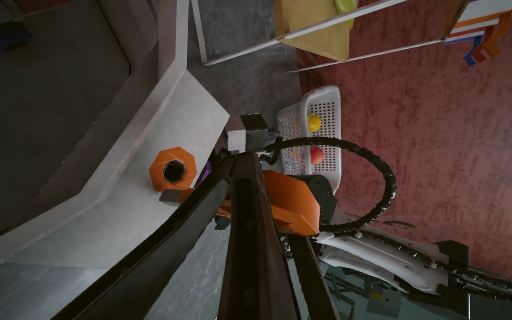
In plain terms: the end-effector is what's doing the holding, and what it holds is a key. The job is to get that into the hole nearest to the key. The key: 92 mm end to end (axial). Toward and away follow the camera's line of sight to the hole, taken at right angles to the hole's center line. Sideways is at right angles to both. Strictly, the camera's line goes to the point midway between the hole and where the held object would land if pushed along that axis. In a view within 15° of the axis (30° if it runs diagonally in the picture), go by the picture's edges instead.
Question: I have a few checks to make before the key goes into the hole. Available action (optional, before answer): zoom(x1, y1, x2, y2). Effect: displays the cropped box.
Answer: zoom(100, 130, 230, 260)
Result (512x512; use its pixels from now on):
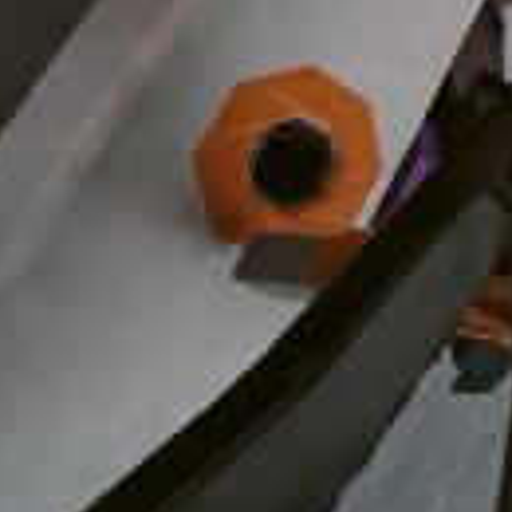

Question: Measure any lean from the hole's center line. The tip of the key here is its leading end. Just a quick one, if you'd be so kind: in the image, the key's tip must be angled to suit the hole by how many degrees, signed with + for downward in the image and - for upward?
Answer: -10°

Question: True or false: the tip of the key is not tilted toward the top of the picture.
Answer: True

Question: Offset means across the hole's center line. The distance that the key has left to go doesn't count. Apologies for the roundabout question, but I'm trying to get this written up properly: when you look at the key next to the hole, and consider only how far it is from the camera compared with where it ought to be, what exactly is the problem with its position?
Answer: It's too close to the camera

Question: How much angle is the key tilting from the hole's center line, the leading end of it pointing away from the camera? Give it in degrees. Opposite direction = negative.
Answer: -3

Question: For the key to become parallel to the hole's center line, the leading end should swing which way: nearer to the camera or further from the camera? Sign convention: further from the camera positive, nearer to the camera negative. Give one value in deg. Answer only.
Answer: 3

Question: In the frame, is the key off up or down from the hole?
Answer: down

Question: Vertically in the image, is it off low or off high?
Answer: Low
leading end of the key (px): [253, 264]
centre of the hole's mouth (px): [297, 164]
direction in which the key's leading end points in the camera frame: [-0.85, 0.05, 0.52]
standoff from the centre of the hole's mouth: 0.0052 m
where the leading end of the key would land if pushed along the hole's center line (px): [237, 257]
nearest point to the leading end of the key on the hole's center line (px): [313, 168]
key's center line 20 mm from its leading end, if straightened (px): [321, 294]
